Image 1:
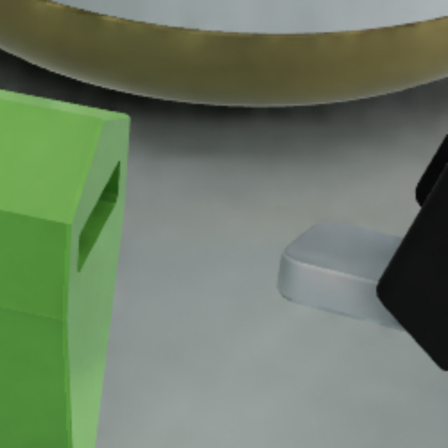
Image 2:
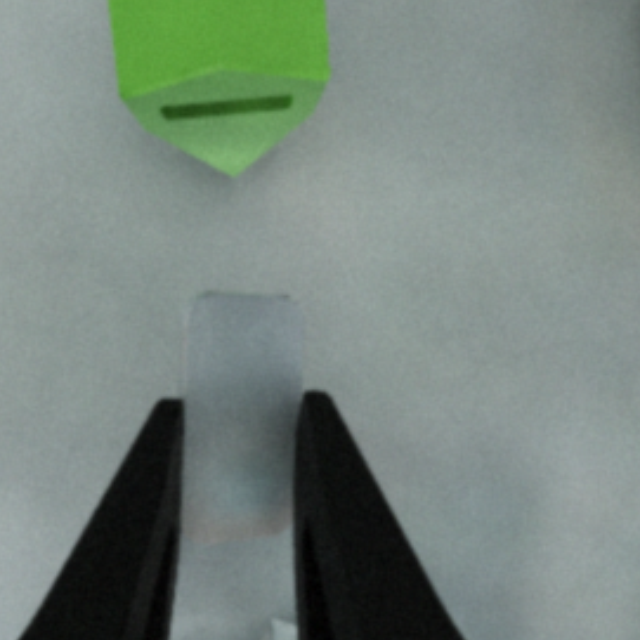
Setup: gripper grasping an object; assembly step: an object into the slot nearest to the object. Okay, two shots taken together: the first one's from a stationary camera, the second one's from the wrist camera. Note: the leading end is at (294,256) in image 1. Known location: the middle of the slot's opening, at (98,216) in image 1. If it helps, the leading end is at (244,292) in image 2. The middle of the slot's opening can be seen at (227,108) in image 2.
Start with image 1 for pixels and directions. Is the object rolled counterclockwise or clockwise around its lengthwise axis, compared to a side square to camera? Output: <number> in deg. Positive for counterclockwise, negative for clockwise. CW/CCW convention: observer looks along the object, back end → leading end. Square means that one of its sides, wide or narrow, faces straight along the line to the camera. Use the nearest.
21

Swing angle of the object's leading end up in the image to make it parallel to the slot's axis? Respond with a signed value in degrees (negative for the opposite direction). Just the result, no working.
-2

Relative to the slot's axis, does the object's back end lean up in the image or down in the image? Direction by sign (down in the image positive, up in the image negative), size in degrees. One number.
2

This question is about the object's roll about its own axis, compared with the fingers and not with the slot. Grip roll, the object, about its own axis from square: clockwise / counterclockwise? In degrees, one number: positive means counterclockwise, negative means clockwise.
-15

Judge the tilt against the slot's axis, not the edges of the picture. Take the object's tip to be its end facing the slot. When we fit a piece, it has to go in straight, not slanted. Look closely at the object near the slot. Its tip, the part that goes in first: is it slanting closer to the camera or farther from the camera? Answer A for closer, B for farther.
B

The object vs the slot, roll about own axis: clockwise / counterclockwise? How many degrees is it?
Clockwise, 16°
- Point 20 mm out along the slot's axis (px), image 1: (248,247)
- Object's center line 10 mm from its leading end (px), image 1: (368,275)
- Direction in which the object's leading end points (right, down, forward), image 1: [-0.87, -0.25, 0.42]
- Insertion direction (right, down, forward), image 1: [-0.93, -0.21, 0.30]
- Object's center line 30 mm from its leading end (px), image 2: (236,493)
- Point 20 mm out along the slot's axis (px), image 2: (240,251)
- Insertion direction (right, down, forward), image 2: [-0.09, -0.99, -0.12]
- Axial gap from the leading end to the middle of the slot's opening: 25.9 mm
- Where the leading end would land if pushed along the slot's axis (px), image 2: (226,107)
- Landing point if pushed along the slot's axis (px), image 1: (98,216)

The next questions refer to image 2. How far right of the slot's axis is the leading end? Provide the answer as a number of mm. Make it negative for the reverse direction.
-0.1
